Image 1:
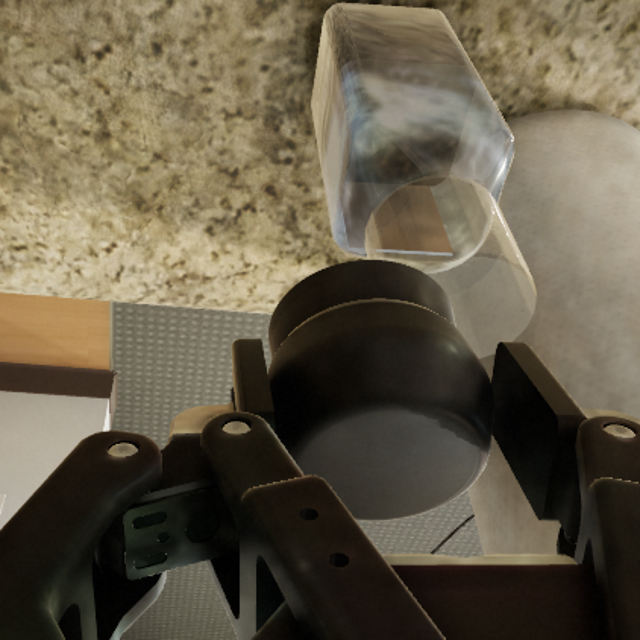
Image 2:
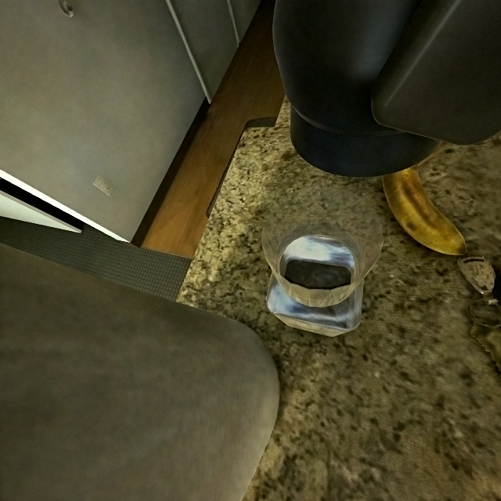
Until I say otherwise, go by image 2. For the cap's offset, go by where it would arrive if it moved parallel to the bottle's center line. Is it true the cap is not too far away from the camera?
No
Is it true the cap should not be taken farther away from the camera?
Yes
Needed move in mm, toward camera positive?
33 mm
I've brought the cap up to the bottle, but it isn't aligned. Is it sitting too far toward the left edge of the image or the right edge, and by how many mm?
The right edge, 8 mm
